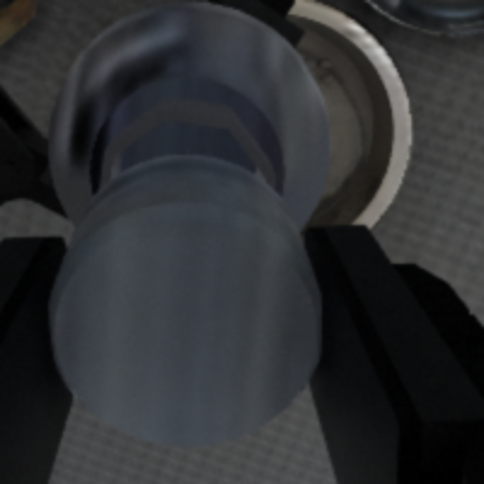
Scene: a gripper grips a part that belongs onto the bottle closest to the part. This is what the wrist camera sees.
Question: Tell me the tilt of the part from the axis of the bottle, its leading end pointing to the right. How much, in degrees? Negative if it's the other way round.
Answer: -2
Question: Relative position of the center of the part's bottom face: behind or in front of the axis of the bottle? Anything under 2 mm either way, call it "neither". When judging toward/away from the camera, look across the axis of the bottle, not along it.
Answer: Behind
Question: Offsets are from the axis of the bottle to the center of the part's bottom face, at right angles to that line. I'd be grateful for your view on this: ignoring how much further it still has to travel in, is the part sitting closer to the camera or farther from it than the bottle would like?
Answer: farther
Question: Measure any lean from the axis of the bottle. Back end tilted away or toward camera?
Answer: away
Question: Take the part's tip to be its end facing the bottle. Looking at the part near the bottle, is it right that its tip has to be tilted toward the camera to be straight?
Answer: No
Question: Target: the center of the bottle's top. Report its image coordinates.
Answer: (184, 198)
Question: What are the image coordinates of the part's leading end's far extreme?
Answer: (178, 362)
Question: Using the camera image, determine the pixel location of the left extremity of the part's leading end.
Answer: (70, 256)
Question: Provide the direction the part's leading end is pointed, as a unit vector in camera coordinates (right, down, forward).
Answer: [0.01, -0.29, 0.96]
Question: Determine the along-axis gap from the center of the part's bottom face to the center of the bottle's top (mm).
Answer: 4.8 mm
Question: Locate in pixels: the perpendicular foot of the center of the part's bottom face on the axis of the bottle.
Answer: (183, 208)
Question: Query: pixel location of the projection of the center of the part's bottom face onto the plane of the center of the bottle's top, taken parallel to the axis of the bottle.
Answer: (187, 251)
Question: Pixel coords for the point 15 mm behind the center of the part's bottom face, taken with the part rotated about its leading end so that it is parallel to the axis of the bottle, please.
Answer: (183, 315)
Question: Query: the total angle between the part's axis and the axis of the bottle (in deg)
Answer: 8 deg
